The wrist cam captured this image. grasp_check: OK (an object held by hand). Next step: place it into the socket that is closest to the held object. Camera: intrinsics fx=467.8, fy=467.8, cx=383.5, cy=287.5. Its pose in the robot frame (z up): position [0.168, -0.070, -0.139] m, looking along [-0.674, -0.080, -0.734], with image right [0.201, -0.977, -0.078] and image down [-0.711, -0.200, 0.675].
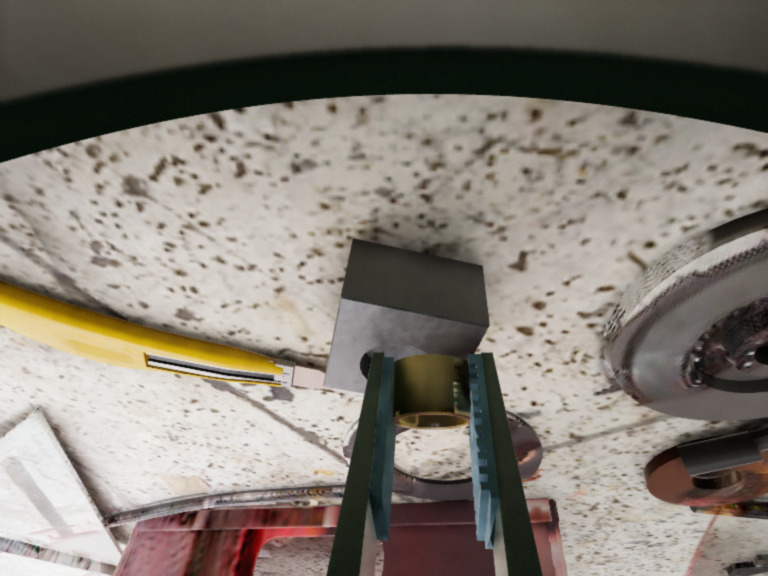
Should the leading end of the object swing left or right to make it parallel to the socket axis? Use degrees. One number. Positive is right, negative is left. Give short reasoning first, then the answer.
Leading end at (432, 367)
10 mm back along its center line: (432, 398)
If it were straight, that would be at (431, 393)
The difference has a component of 1.2 px right
At about 3.23 px/mm, that's 1.2 / 3.23 = 0.4 mm
Its tail end leans asin(0.4 / 10) = 2° that way, so its leading end points left
Answer: +2
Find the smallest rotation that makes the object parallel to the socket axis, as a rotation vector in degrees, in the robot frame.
[-6, 19, 0]
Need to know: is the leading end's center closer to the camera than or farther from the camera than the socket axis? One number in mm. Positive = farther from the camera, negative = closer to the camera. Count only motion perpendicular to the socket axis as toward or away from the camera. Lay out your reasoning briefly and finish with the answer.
Leading end at (432, 367), socket at (397, 368)
Gap along the axis ≈ 9.4 mm
Pushed straight in, it lands at (432, 345)
Its miss has a component of 24.7 px closer to the camera
Scale that way ≈ 1.82 px/mm
Offset = 24.7 / 1.82 = 13.6 mm
Answer: -13.6
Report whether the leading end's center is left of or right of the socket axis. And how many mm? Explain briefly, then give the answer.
Leading end at (432, 367), socket at (397, 368)
Gap along the axis ≈ 9.4 mm
Pushed straight in, it lands at (432, 345)
Its miss has a component of 33.3 px right
Scale that way ≈ 2.87 px/mm
Offset = 33.3 / 2.87 = 11.6 mm
Answer: Right, 11.6 mm
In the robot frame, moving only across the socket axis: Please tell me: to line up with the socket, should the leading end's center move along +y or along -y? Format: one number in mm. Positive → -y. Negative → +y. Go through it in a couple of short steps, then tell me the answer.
Move right ≈ -11.6 mm, along [0.22, -0.98, 0.00]
Move farther from the camera ≈ 13.5 mm, along [-0.98, -0.22, 0.00]
y: -11.6 × -0.98 + 13.5 × -0.22 = 8.4 mm
Answer: -8.4
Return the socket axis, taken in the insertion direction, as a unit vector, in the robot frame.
[0.00, 0.00, -1.00]
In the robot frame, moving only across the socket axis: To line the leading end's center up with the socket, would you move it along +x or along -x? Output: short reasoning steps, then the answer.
Move right ≈ -11.6 mm, along [0.22, -0.98, 0.00]
Move farther from the camera ≈ 13.5 mm, along [-0.98, -0.22, 0.00]
x: -11.6 × 0.22 + 13.5 × -0.98 = -15.8 mm
Answer: -x
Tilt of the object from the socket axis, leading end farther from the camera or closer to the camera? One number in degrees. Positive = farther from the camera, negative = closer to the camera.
-20
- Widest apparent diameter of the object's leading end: 81 px
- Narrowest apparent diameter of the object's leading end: 25 px
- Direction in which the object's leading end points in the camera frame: [0.03, -0.88, 0.47]
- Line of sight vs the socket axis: 52 degrees
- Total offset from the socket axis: 17.8 mm
